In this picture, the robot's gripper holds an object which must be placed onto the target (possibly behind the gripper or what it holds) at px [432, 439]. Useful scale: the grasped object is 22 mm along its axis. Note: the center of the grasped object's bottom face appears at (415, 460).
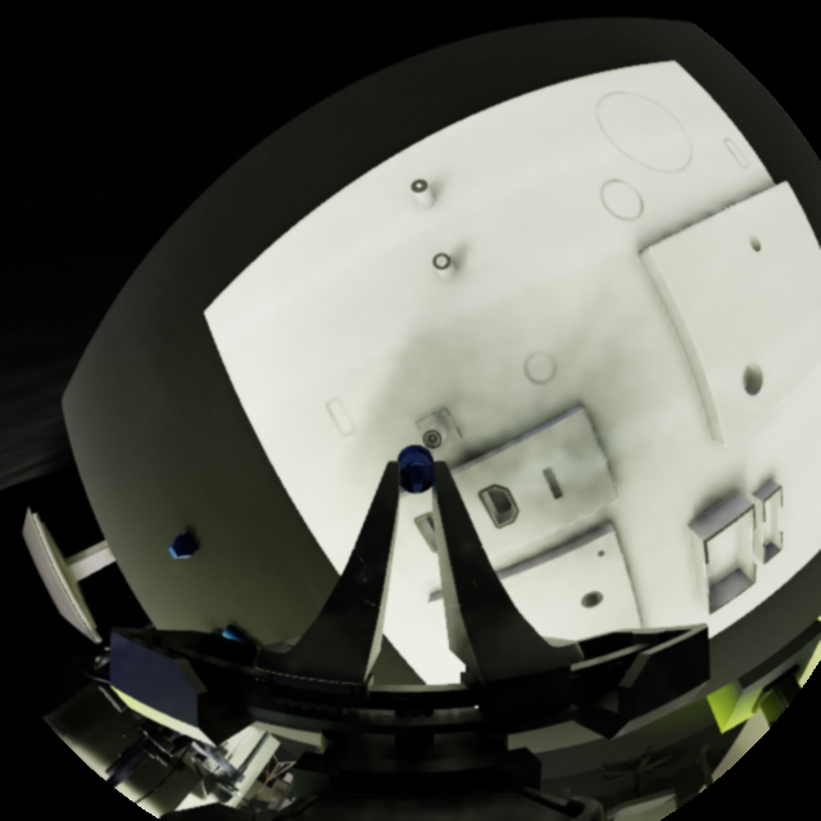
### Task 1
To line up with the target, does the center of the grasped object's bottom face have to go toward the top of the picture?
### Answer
Yes

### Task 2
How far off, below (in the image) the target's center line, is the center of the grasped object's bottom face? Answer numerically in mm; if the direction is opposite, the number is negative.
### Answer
5.2

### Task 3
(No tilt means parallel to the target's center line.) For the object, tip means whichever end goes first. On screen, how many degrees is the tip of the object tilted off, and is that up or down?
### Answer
7°, up

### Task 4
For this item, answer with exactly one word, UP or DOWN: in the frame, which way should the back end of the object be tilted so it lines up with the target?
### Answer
UP

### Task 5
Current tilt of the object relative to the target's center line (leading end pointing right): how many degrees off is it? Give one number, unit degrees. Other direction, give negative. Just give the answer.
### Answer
-15

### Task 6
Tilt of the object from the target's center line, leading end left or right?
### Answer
Left

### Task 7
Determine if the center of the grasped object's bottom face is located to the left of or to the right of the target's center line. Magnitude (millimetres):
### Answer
Left, 3.9 mm

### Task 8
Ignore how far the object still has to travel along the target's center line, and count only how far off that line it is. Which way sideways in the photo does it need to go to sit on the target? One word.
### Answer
right

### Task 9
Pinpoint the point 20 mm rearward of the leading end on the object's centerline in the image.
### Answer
(417, 485)

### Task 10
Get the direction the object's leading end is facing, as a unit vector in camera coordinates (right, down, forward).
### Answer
[-0.02, -0.28, 0.96]

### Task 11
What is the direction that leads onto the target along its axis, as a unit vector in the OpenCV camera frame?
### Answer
[0.24, -0.15, 0.96]

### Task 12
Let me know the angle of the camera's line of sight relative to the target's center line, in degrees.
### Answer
17°

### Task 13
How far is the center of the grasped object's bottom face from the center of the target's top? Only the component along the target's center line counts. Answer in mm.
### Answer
15.1 mm

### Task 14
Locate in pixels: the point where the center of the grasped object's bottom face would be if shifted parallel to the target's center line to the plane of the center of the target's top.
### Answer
(423, 450)
